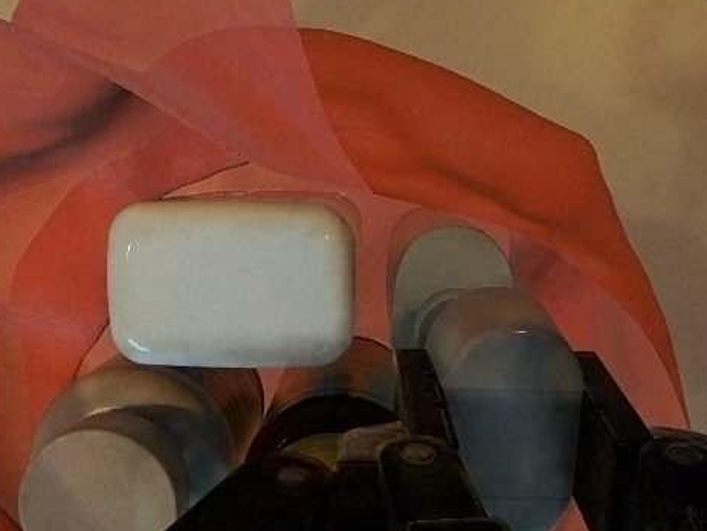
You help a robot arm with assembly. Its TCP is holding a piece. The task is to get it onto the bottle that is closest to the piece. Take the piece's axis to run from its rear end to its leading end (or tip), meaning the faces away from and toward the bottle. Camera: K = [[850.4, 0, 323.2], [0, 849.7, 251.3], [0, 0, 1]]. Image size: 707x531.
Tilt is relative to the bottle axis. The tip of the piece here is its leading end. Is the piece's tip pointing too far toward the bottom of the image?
No

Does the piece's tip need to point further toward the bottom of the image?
Yes

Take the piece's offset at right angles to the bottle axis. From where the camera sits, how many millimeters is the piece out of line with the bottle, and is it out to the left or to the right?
4.9 mm, to the right

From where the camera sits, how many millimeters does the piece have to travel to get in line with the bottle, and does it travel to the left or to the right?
4.9 mm, to the left

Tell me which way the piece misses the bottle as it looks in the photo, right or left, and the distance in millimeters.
Right, 4.9 millimeters

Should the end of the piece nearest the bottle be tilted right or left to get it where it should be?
right

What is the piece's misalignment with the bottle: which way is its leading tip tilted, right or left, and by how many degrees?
Left, 3.4 degrees

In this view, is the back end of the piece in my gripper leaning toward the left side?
No

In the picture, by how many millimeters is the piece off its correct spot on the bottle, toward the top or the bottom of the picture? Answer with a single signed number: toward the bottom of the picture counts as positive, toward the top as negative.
+9.3 mm
